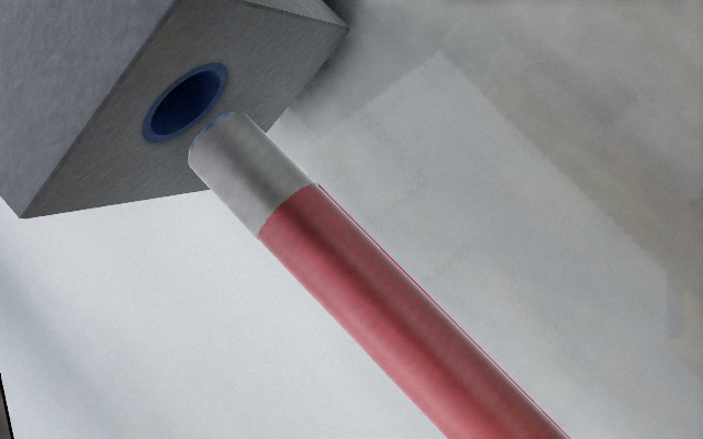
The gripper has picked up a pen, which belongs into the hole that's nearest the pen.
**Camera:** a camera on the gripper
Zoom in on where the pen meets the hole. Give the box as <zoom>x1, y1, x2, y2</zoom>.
<zoom>140, 0, 530, 390</zoom>
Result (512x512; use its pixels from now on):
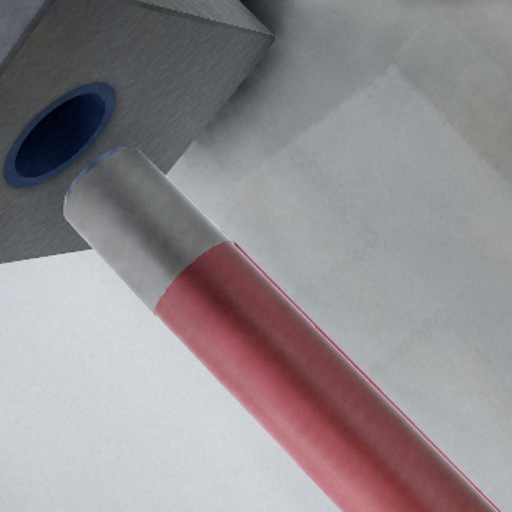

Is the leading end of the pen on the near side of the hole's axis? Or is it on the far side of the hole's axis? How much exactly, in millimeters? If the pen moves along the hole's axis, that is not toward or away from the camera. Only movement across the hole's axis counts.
Far side, 3 mm

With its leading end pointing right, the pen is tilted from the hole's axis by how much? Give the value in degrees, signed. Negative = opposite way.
-1
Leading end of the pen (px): [96, 178]
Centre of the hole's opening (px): [61, 136]
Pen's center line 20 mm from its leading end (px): [218, 304]
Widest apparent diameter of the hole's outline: 115 px
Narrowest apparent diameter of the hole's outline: 49 px
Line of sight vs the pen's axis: 69°
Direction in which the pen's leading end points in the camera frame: [-0.69, -0.70, 0.18]
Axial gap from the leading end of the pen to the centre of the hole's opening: 5 mm
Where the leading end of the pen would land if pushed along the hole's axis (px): [66, 146]
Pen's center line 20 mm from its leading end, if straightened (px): [216, 307]
